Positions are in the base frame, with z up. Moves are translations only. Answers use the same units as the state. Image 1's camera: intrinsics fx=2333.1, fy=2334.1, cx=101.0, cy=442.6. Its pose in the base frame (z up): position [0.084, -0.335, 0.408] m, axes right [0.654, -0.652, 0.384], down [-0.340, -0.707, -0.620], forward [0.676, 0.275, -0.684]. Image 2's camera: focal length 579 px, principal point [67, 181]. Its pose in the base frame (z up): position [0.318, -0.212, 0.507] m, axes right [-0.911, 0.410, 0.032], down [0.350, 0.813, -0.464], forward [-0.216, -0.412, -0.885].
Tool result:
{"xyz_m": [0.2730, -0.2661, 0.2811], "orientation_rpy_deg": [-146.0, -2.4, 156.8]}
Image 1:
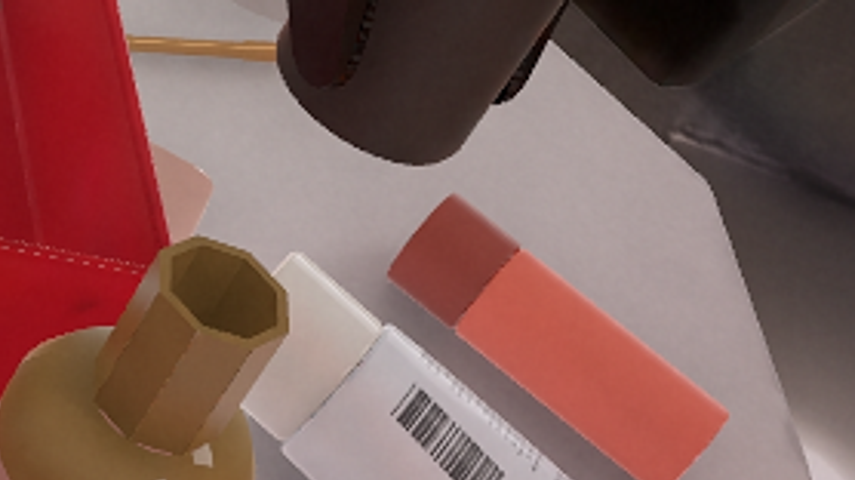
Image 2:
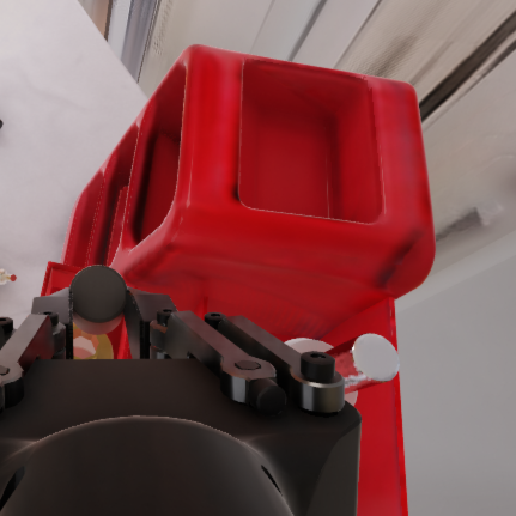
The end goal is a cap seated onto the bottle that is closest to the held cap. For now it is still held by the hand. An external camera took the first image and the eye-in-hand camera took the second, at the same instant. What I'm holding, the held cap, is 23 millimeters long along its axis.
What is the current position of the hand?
[0.2730, -0.2661, 0.2811]

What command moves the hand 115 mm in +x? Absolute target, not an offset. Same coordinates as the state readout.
[0.3880, -0.2661, 0.2811]

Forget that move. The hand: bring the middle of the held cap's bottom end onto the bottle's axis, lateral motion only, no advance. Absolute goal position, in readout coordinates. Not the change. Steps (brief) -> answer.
Now at [0.2730, -0.2661, 0.2811]
Move by [0.0057, 0.0040, 0.0000]
x: 0.2730 + 0.0057 = 0.2787
y: -0.2661 + 0.0040 = -0.2621
z: 0.2811 + 0.0000 = 0.2811
Final answer: [0.2787, -0.2621, 0.2811]
